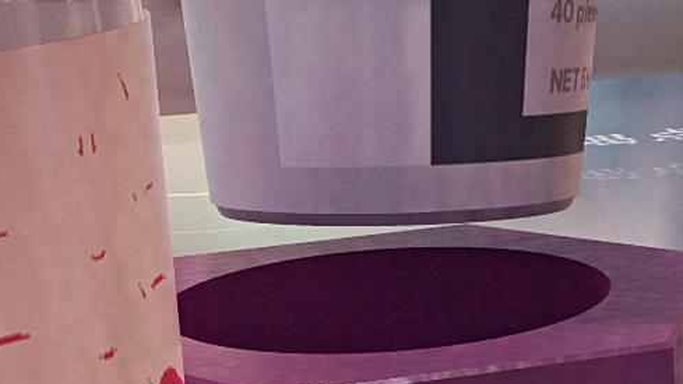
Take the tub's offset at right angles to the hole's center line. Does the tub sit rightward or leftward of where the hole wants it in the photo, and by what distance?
Rightward, 2.2 mm
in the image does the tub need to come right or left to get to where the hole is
left
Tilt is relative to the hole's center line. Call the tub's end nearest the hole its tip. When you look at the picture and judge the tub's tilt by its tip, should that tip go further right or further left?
The tip should go further right.
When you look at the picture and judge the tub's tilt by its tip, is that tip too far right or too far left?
The tip is too far left.
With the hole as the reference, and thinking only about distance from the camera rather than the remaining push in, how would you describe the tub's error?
Further from the camera than the target
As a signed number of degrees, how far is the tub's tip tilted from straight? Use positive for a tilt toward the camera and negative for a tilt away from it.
+5°
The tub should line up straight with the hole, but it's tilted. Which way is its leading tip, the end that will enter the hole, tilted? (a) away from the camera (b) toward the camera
b
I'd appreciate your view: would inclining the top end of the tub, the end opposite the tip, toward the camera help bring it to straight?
Yes
